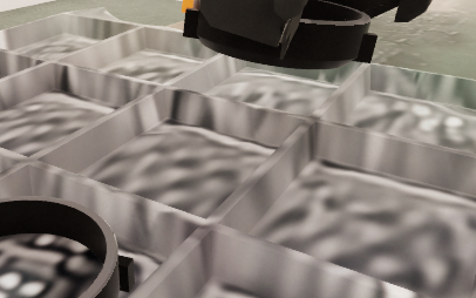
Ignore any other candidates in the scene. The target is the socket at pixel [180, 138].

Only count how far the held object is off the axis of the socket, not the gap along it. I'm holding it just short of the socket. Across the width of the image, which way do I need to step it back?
To the left.
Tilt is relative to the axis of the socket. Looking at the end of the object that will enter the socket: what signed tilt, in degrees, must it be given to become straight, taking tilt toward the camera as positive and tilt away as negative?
-4°
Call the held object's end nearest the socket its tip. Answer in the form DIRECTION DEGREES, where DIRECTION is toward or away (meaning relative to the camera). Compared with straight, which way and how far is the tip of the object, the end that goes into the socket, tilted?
toward 4
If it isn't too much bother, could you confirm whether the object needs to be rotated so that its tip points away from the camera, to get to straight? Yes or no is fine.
Yes
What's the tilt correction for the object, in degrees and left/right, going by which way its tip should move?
6° right
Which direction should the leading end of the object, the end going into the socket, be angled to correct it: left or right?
right
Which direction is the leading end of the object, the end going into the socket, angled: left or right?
left
